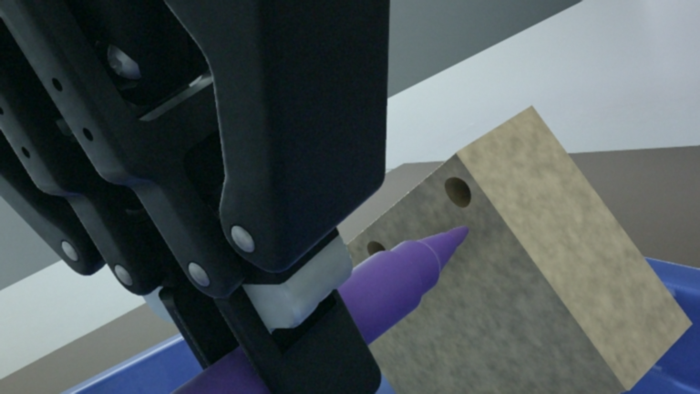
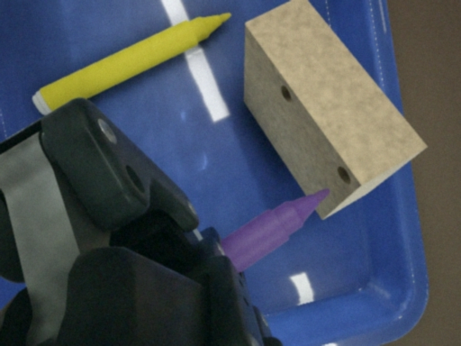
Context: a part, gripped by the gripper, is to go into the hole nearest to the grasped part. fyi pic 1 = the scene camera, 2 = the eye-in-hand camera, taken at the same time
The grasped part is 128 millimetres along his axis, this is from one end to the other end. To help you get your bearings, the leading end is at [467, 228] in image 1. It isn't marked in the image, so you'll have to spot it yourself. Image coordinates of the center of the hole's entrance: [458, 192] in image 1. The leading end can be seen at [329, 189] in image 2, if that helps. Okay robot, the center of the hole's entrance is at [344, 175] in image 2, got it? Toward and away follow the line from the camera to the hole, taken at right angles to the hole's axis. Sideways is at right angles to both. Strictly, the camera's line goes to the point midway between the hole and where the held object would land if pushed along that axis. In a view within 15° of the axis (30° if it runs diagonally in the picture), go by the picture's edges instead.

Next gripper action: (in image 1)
Tilt the part's back end 3.4° further from the camera, pivoting on its leading end. Shift the part 8.8 mm toward the top of the picture and 1.3 mm further from the camera. Then slide it straight in.
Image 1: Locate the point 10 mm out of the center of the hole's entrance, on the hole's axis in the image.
[432, 208]
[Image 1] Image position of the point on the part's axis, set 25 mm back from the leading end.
[404, 274]
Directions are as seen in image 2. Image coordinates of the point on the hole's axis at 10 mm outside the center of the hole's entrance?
[324, 186]
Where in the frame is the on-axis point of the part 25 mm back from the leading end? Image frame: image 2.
[283, 220]
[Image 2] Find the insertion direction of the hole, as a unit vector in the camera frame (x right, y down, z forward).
[0.87, -0.48, 0.13]
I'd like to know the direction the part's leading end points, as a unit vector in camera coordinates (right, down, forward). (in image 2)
[0.84, -0.53, 0.14]
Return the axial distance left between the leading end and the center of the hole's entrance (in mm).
5.5
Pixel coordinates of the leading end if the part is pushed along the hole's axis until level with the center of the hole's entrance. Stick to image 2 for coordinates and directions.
[339, 183]
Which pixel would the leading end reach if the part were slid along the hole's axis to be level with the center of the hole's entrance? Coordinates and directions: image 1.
[480, 218]
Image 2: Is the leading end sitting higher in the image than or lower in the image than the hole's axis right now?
Lower
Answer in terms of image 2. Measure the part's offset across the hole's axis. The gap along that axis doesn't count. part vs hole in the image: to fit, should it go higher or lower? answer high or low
high
